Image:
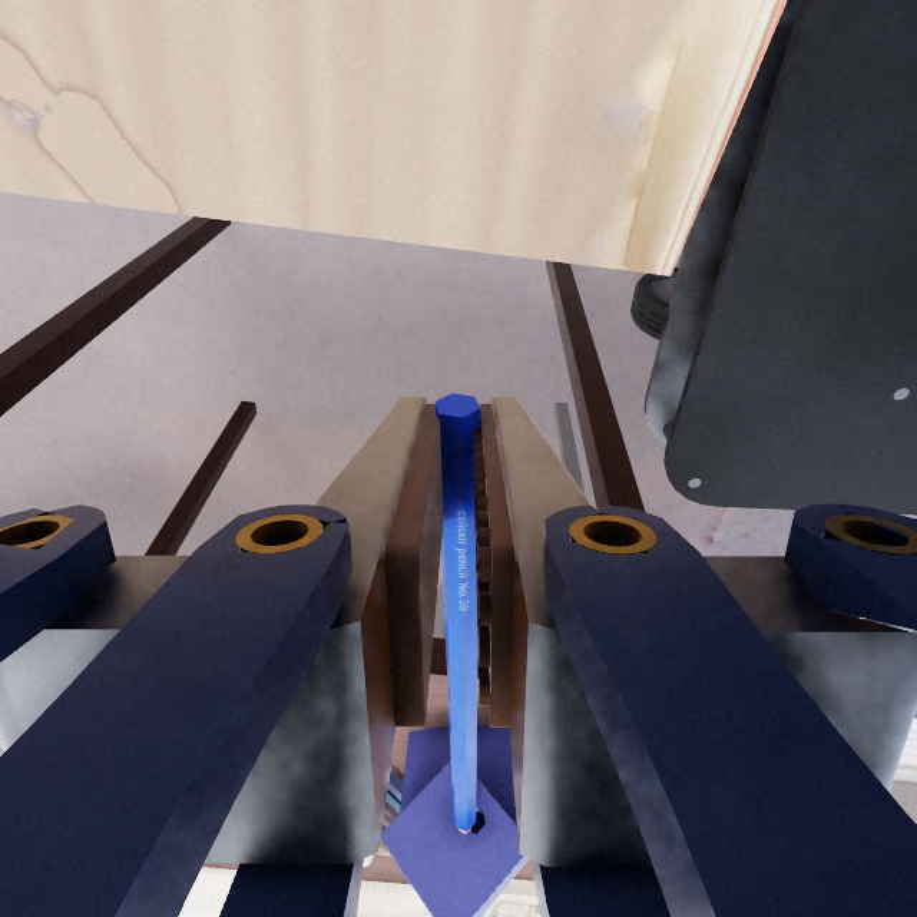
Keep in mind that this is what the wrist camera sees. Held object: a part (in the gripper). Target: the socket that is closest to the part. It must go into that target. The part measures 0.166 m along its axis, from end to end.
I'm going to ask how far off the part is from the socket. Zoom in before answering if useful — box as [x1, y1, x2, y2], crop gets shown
[380, 740, 530, 890]
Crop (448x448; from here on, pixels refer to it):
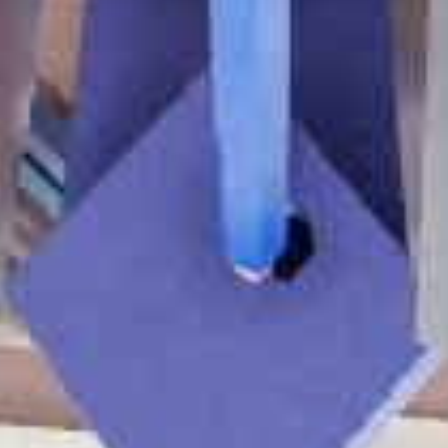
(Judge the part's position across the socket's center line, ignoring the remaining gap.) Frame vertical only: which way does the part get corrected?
Toward the top
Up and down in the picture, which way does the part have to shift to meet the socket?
Up
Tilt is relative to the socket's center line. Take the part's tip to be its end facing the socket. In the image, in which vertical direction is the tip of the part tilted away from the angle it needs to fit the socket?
Down
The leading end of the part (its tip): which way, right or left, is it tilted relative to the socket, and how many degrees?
Left, 8°
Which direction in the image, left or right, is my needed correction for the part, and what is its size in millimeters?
Right, 3 mm
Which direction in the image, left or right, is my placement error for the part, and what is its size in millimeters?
Left, 3 mm
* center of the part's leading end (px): x=253, y=280
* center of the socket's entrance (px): x=278, y=237
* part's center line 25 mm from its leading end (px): x=251, y=182
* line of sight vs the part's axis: 20°
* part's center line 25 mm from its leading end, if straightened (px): x=218, y=257
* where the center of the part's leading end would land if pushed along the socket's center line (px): x=255, y=281
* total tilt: 17°
